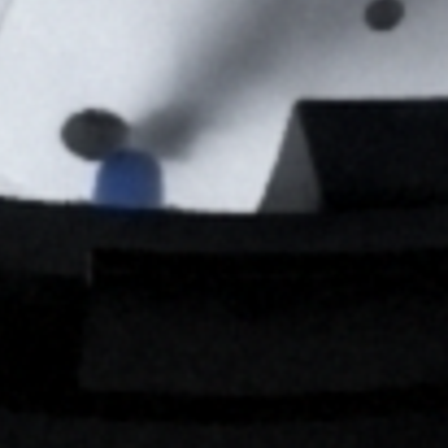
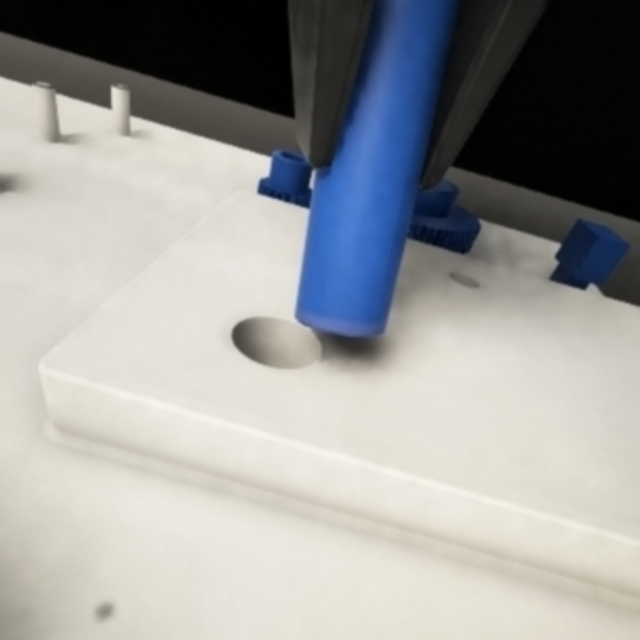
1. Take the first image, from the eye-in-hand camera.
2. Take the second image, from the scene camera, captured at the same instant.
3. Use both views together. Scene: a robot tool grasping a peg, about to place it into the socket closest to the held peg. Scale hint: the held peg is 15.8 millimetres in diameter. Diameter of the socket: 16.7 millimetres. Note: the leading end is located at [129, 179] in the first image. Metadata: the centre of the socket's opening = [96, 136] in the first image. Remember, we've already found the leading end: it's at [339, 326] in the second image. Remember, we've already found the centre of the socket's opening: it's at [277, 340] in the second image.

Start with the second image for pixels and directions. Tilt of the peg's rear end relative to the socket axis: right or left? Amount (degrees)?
left, 6.1°
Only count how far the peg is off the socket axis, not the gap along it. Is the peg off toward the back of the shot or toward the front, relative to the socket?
Toward the front
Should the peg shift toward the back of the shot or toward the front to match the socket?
Toward the back
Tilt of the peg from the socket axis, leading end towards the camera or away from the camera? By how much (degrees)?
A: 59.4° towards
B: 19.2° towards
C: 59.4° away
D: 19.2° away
B
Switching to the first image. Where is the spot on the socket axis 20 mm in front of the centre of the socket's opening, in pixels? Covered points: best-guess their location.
[88, 194]
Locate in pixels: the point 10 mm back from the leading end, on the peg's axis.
[128, 196]
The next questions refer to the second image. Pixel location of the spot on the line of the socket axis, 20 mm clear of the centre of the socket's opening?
[300, 235]
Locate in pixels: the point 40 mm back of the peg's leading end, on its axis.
[391, 41]
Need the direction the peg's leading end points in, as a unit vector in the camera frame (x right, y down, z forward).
[-0.15, 0.92, 0.36]
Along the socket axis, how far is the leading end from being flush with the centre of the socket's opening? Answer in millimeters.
7.9 mm
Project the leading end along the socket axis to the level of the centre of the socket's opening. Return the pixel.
[327, 362]
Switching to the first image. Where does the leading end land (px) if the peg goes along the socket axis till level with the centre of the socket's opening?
[131, 157]
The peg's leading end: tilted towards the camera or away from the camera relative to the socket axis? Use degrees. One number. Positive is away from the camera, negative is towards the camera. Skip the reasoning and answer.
20.1
